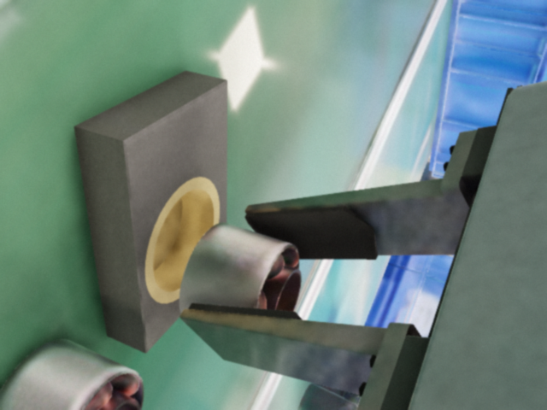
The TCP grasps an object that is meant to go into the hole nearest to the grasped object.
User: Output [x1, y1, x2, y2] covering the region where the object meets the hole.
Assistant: [90, 130, 350, 390]
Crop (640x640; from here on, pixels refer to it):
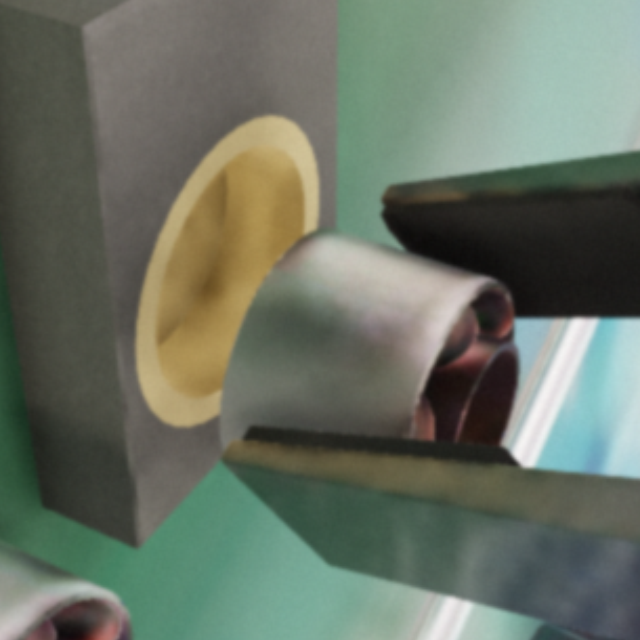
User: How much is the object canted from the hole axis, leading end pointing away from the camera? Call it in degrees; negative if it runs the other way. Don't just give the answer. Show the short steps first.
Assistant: If it were straight, the object would be seen about 66° from end-on
It's seen about 65° from end-on
Its back end leans 66 - 65 = 1° nearer to the camera, so its leading end points further from the camera
Answer: +1
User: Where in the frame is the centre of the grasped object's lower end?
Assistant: (292, 352)
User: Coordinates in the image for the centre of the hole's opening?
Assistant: (236, 272)
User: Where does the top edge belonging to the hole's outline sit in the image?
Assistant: (282, 149)
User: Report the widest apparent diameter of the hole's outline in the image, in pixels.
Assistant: 266
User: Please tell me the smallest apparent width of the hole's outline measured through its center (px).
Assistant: 124
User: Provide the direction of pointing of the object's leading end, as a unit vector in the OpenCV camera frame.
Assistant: [-0.90, -0.26, 0.35]
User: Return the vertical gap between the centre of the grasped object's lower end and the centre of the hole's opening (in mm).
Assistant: 14.4
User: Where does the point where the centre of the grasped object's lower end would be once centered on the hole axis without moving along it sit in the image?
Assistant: (306, 297)
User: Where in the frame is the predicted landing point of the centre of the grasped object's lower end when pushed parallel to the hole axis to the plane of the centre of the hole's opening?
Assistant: (222, 326)
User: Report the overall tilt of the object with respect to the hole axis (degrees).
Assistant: 1
